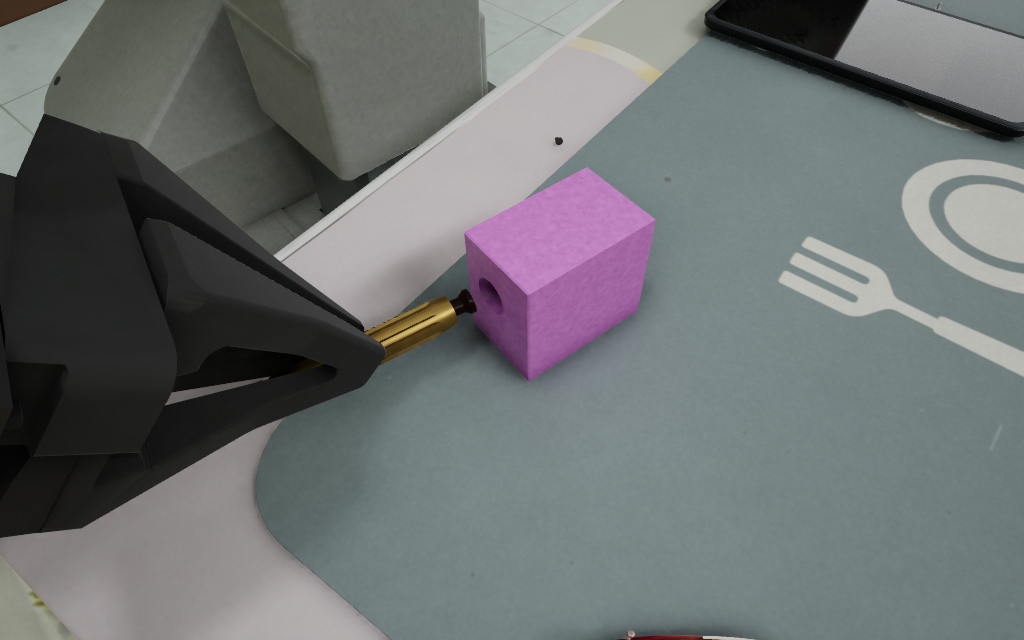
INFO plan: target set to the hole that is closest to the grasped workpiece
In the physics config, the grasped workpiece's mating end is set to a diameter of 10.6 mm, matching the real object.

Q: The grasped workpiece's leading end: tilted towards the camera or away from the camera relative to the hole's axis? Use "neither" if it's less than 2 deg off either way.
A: Towards
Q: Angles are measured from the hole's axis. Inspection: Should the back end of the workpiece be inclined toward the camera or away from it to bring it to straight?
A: The back end should be inclined 6° toward the camera.
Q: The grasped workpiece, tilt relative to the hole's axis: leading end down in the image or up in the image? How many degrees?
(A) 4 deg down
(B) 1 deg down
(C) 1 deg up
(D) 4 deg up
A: A
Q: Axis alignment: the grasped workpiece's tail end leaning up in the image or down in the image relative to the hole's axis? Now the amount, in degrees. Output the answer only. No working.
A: Up, 4 deg
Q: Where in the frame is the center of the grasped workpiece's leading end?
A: (471, 299)
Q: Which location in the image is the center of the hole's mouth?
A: (490, 296)
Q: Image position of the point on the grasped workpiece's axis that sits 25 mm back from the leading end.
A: (395, 336)
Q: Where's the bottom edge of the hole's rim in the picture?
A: (501, 314)
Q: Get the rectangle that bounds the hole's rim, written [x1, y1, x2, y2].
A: [478, 277, 503, 315]
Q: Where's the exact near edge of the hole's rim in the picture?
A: (497, 292)
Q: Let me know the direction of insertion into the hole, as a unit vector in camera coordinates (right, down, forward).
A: [0.80, -0.48, 0.36]
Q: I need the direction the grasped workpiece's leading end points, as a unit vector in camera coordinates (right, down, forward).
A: [0.86, -0.44, 0.27]
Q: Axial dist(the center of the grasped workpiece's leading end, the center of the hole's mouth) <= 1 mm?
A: No
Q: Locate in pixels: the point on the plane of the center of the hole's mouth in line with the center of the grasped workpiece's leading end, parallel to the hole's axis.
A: (487, 290)
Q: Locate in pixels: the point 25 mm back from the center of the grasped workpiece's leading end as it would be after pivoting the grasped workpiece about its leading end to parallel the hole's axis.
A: (399, 341)
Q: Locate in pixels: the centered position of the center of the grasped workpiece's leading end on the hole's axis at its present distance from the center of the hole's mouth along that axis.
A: (474, 305)
